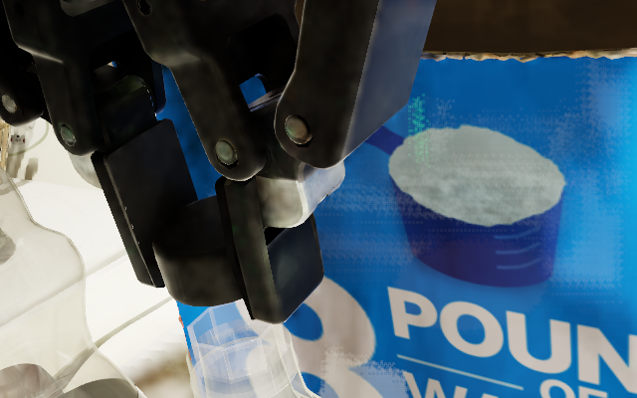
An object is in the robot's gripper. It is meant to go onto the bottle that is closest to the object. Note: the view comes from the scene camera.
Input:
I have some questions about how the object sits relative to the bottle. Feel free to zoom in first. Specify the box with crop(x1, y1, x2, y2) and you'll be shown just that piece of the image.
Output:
crop(90, 128, 360, 398)
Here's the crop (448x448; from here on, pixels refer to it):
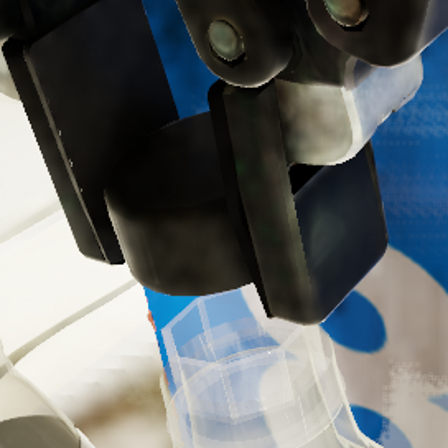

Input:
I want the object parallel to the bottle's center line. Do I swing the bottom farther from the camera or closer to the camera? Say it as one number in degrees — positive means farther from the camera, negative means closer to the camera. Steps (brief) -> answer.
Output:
Bottom at (227, 231)
10 mm back along its center line: (208, 175)
If it were straight, that would be at (213, 170)
The difference has a component of 2.6 px closer to the camera
At about 2.83 px/mm, that's 2.6 / 2.83 = 0.9 mm
Its tail end leans asin(0.9 / 10) = 5° that way, so its bottom points farther from the camera
Final answer: -5

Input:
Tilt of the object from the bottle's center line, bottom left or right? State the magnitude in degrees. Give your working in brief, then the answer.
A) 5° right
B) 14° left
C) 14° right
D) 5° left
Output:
Bottom at (227, 231)
10 mm back along its center line: (208, 175)
If it were straight, that would be at (213, 170)
The difference has a component of 6.3 px left
At about 7.09 px/mm, that's 6.3 / 7.09 = 0.9 mm
Its tail end leans asin(0.9 / 10) = 5° that way, so its bottom points right
Final answer: A

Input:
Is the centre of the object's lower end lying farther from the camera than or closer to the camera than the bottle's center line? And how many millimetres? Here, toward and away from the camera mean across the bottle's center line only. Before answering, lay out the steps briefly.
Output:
Bottom at (227, 231), bottle at (237, 322)
Gap along the axis ≈ 17.4 mm
Pushed straight on, it lands at (250, 332)
Its miss has a component of 12.5 px closer to the camera
Scale that way ≈ 3.43 px/mm
Offset = 12.5 / 3.43 = 3.6 mm
Final answer: closer, 3.6 mm
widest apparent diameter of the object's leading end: 207 px
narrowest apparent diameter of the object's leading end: 109 px
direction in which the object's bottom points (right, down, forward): [0.21, 0.85, 0.48]
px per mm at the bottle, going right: 6.5
